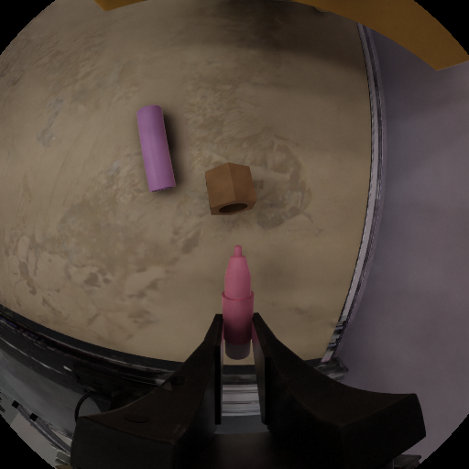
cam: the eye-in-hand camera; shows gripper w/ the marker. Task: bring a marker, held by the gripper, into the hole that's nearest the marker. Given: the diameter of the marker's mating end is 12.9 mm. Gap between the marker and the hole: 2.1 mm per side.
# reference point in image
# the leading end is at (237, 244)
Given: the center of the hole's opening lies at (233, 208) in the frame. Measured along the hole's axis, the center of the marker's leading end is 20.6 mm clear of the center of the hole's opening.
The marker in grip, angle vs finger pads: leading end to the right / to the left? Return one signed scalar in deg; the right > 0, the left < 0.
1
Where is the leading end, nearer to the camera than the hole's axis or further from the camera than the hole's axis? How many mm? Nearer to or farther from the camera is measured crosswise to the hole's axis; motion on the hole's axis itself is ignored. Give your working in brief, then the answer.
Leading end at (237, 244), hole at (233, 208)
Gap along the axis ≈ 20.6 mm
Pushed straight in, it lands at (231, 210)
Its miss has a component of 2.2 px further from the camera
Scale that way ≈ 0.45 px/mm
Offset = 2.2 / 0.45 = 4.9 mm
So: further, 4.9 mm
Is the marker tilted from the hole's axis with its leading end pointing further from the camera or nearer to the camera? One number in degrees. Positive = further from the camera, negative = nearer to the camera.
-15
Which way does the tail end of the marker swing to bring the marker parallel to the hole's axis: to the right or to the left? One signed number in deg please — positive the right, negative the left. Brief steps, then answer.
Leading end at (237, 244)
50 mm back along its center line: (237, 319)
If it were straight, that would be at (253, 327)
The difference has a component of 14.4 px to the left
At about 1.61 px/mm, that's 14.4 / 1.61 = 8.9 mm
Its tail end leans asin(8.9 / 50) = 10° that way, so its leading end points to the right
So: 10
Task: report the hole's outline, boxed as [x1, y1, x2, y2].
[218, 203, 247, 213]
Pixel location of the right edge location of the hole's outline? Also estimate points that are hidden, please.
(247, 205)
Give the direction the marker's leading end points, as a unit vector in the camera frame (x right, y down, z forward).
[0.00, -0.99, -0.12]
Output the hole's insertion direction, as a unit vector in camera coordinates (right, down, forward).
[-0.18, -0.97, 0.15]
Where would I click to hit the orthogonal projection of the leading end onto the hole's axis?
(239, 243)
